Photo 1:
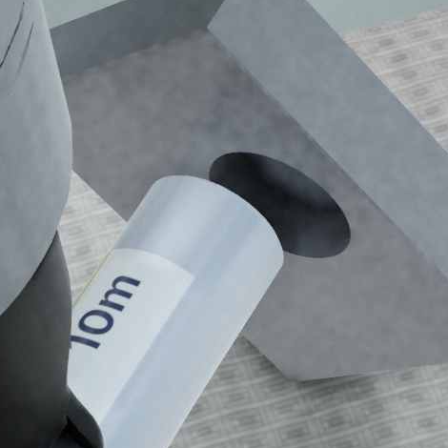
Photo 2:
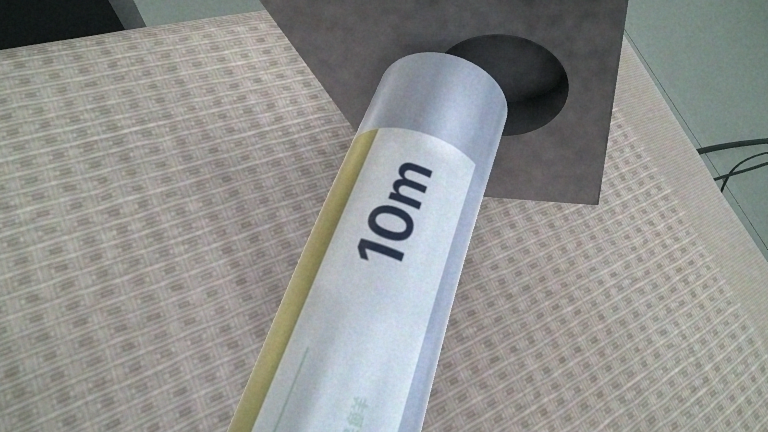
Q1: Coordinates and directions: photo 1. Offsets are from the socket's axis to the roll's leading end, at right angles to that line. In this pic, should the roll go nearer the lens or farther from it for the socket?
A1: Nearer
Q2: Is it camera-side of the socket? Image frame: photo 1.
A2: No.
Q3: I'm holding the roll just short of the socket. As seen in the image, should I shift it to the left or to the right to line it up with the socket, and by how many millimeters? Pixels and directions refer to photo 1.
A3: To the right, 10.6 mm
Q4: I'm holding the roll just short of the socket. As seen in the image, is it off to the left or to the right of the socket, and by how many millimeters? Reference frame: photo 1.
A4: To the left, 10.6 mm
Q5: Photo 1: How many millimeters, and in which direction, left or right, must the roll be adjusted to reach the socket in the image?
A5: 10.6 mm, right
